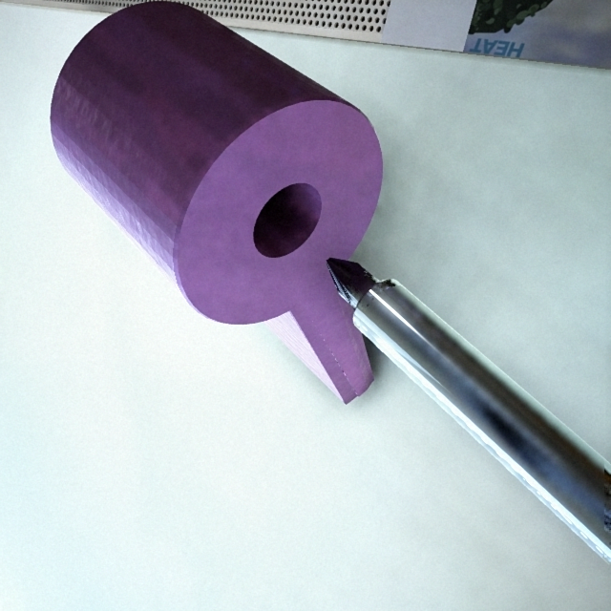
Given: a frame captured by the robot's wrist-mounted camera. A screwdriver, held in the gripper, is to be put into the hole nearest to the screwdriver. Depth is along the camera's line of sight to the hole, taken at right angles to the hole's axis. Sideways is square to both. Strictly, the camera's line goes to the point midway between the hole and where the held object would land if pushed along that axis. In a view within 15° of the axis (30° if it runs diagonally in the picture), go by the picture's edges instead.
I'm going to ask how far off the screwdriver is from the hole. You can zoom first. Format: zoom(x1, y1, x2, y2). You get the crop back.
zoom(220, 140, 520, 440)
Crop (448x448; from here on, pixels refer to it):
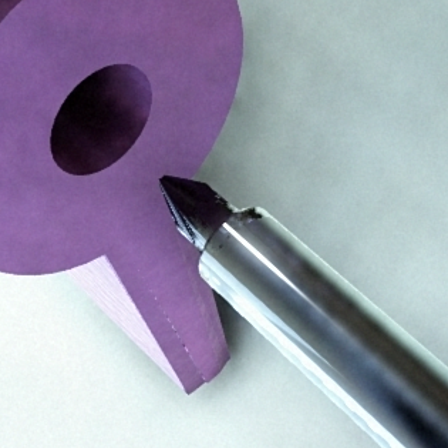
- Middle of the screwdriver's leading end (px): [161, 179]
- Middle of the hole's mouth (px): [102, 121]
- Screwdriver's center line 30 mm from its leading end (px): [364, 361]
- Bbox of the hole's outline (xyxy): [50, 63, 151, 175]
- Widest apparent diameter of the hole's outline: 127 px
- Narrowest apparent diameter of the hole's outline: 81 px
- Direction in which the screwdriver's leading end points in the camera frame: [-0.62, -0.60, 0.50]
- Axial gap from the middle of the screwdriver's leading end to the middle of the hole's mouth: 6.0 mm
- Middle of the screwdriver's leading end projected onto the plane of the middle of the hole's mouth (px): [128, 151]
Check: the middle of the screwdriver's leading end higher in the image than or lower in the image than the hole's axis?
Lower
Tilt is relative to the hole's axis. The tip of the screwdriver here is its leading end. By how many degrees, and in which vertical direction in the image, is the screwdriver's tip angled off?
1.9° up
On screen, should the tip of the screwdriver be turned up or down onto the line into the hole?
down
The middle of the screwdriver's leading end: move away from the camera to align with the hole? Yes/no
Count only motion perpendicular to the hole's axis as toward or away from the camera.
No
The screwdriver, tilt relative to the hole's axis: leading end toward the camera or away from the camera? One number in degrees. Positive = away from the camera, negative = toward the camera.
-4.5
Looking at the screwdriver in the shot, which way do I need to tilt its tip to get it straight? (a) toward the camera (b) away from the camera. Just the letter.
b
